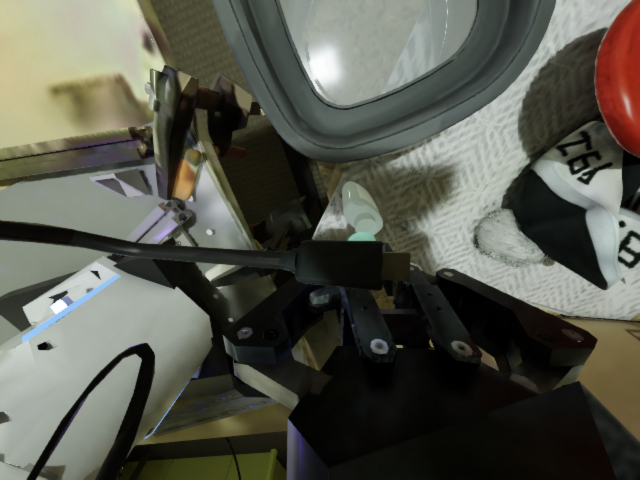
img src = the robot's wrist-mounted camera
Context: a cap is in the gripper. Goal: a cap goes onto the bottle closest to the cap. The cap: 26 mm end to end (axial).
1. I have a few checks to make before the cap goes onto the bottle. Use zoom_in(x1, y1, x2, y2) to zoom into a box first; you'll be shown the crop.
zoom_in(310, 190, 410, 290)
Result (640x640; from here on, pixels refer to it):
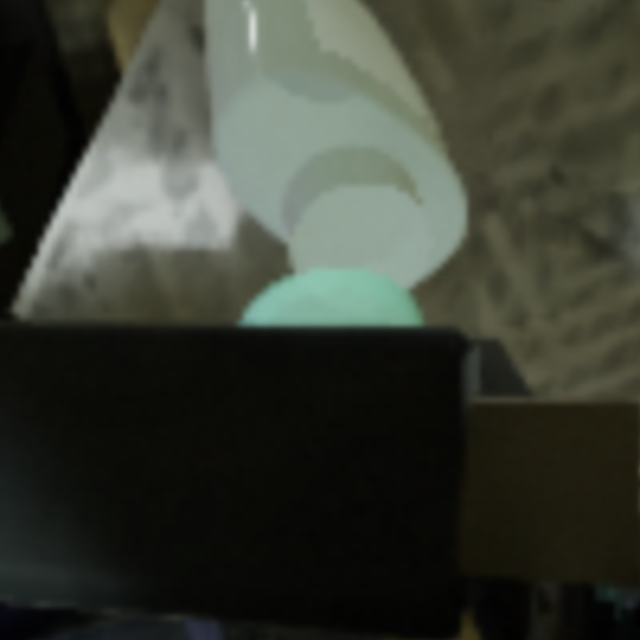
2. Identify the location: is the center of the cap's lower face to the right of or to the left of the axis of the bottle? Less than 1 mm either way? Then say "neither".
Left
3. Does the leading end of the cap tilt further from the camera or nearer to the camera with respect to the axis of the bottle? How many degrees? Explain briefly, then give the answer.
If it were straight, the cap would be seen about 28° from end-on
It's seen about 44° from end-on
Its tail end leans 44 - 28 = 16° further from the camera, so its leading end points nearer to the camera
Answer: Nearer, 16°
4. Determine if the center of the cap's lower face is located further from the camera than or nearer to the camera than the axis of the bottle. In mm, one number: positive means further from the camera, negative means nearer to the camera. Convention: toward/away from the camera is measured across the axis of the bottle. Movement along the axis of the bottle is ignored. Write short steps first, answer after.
Leading end at [328, 336], bottle at [360, 248]
Gap along the axis ≈ 10.6 mm
Pushed straight on, it lands at [320, 298]
Its miss has a component of 39.4 px further from the camera
Scale that way ≈ 7.13 px/mm
Offset = 39.4 / 7.13 = 5.5 mm
Answer: 5.5
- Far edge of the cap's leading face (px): [345, 399]
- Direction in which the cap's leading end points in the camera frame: [0.00, -0.67, 0.74]
